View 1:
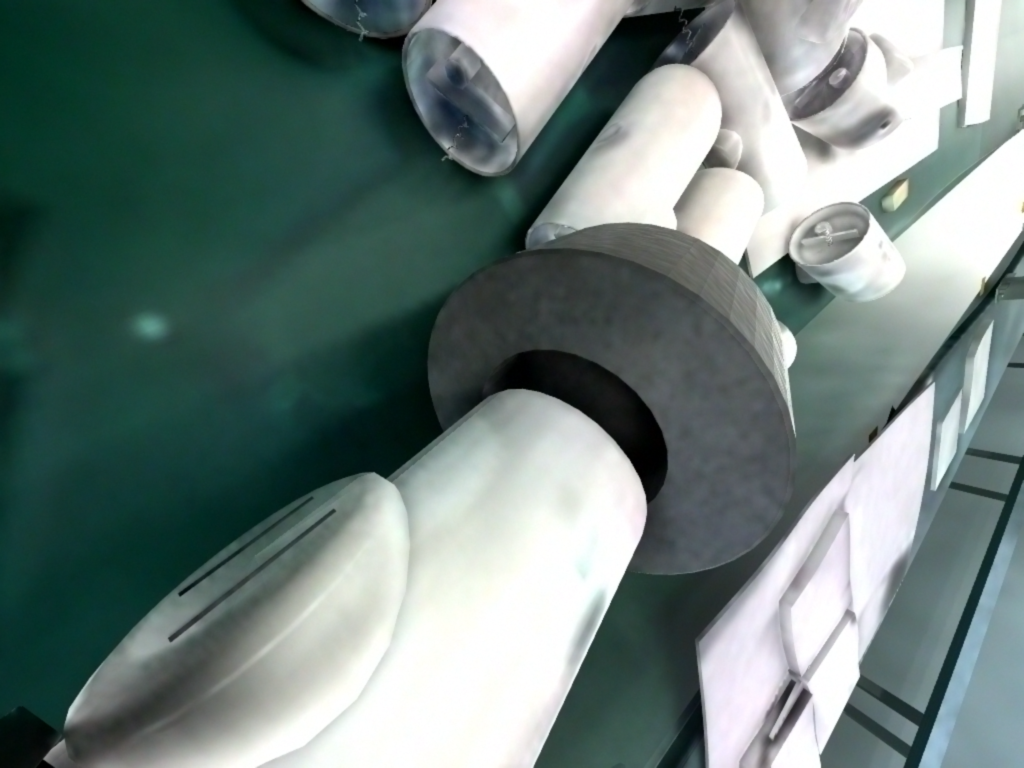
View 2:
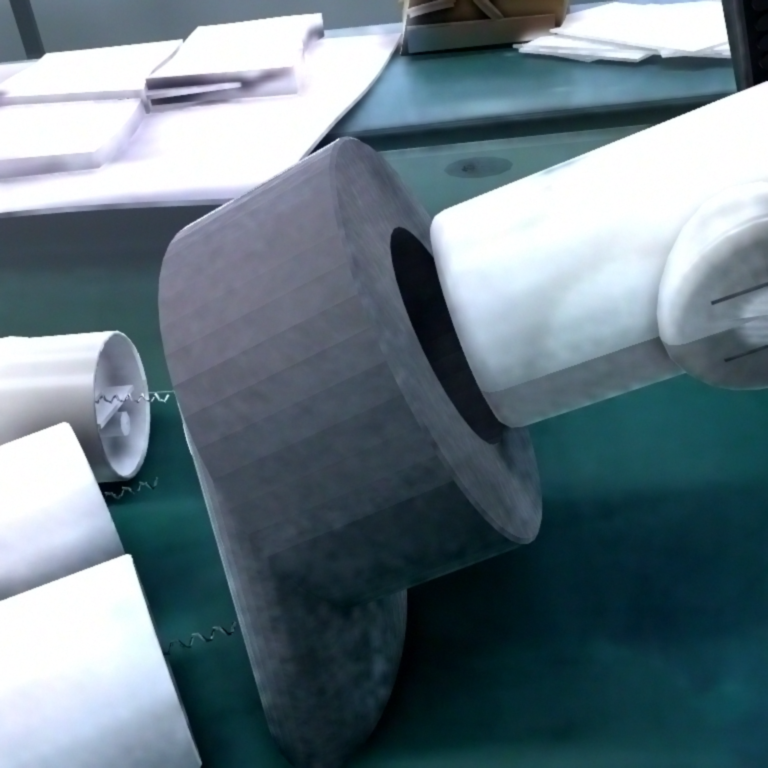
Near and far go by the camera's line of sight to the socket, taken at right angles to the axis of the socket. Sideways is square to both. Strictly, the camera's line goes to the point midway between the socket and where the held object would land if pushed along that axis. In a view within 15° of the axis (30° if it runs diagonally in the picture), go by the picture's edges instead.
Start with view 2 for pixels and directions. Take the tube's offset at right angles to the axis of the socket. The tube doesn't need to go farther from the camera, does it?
No, it doesn't.

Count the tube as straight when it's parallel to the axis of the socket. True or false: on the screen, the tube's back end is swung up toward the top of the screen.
False

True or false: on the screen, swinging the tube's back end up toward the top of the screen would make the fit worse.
False

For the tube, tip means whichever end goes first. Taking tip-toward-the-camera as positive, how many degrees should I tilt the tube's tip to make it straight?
-5 degrees
